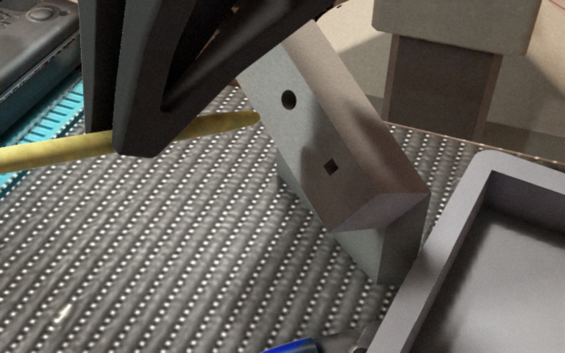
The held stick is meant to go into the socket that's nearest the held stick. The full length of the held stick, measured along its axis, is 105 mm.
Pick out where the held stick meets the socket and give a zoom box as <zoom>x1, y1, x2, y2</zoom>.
<zoom>190, 50, 370, 230</zoom>
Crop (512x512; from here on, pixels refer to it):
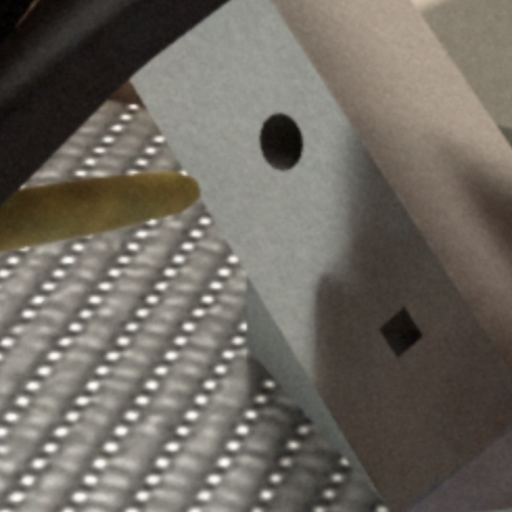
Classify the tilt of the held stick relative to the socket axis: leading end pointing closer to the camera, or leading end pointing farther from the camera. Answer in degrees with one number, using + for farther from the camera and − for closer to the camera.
-4
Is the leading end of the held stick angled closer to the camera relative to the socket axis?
yes
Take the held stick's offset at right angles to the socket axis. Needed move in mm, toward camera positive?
-6 mm
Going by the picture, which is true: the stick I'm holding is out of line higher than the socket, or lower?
lower
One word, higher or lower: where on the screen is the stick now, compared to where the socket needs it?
lower
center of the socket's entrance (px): (281, 142)
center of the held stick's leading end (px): (191, 188)
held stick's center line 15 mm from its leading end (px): (99, 205)
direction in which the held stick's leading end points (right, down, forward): [0.64, -0.18, 0.74]
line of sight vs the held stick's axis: 43°
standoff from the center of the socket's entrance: 24 mm
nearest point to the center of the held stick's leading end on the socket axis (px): (162, 120)
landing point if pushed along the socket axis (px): (308, 205)
